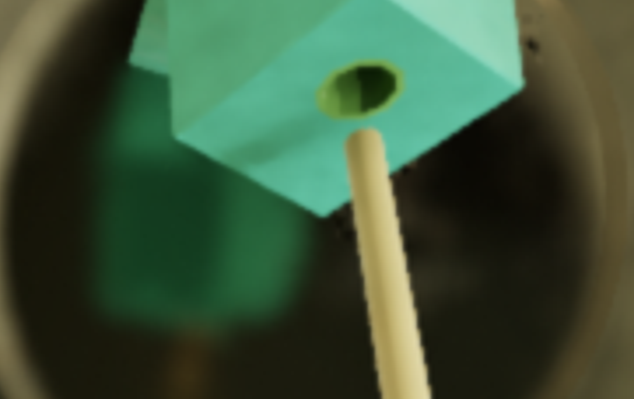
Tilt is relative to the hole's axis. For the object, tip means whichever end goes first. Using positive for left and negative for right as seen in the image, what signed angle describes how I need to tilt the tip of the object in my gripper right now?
-3°

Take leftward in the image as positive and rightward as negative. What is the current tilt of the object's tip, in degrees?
3°

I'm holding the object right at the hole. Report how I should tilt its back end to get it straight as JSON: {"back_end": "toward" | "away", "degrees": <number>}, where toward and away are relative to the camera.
{"back_end": "away", "degrees": 10}

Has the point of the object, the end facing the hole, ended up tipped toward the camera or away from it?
Away from it

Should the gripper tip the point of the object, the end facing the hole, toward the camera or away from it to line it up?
Toward the camera
